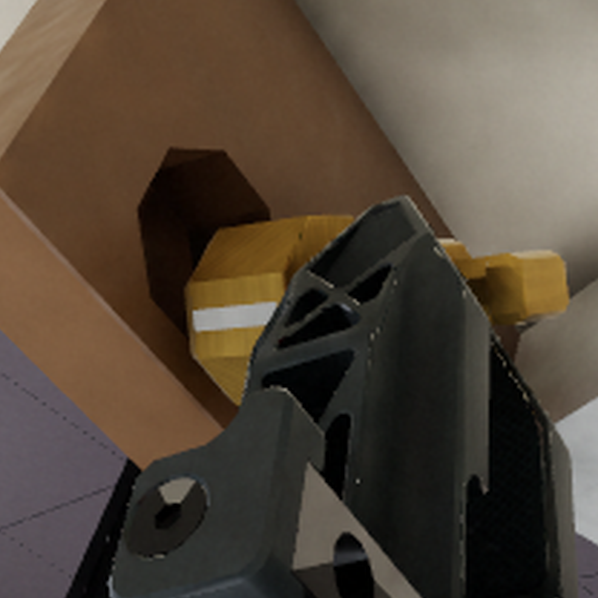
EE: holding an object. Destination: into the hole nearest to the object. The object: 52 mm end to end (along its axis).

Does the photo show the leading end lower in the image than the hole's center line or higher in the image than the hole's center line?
lower
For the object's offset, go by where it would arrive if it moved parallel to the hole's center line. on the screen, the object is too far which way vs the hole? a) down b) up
a
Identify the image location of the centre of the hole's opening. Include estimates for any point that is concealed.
(213,249)
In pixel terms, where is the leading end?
(235,316)
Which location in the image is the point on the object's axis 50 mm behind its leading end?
(535,286)
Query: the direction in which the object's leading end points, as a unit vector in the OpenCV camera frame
[-0.81, 0.10, 0.58]
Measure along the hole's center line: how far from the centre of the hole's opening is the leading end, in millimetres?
2.1 mm
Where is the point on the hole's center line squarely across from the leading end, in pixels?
(224,247)
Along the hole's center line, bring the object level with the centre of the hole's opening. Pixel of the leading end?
(224,318)
